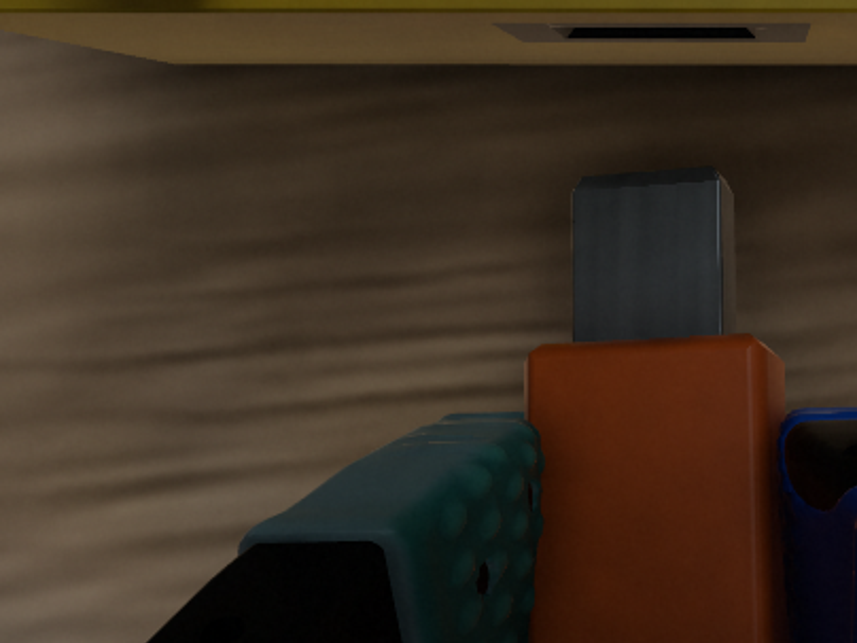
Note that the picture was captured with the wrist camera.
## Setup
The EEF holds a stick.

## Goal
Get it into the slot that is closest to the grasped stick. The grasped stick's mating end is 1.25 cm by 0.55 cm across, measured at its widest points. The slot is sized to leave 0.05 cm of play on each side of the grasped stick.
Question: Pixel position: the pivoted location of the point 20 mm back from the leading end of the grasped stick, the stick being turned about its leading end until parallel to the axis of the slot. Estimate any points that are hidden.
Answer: x=654, y=416

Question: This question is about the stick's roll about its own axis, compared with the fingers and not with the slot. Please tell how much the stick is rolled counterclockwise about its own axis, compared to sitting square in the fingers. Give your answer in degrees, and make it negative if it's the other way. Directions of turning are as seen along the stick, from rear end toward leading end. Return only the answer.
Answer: 11.3

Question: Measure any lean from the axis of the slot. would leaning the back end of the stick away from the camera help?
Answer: yes

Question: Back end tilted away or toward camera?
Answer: toward

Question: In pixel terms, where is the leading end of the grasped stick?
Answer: x=653, y=176

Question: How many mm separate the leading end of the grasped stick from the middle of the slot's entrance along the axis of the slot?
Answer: 11.3 mm

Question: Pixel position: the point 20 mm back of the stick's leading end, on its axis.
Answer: x=656, y=418

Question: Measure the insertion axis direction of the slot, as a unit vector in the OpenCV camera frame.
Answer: [0.00, -0.99, -0.17]

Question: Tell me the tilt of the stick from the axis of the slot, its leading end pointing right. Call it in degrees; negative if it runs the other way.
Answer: -0.4

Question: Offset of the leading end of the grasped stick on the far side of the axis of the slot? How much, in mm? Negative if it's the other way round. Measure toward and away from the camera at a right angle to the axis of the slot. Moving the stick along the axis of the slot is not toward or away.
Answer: 1.6

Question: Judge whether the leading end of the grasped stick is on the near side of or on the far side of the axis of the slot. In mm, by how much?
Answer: 1.6 mm to the far side

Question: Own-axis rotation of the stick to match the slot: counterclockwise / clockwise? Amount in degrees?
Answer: 11.1° clockwise

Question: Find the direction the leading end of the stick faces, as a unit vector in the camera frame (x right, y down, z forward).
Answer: [-0.02, -1.00, 0.10]

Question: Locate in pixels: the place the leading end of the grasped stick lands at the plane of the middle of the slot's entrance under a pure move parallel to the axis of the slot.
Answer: x=651, y=35

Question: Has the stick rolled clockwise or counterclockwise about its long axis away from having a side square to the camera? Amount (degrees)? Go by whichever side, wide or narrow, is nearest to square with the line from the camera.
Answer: 15.4° counterclockwise

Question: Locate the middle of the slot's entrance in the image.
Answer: x=657, y=33
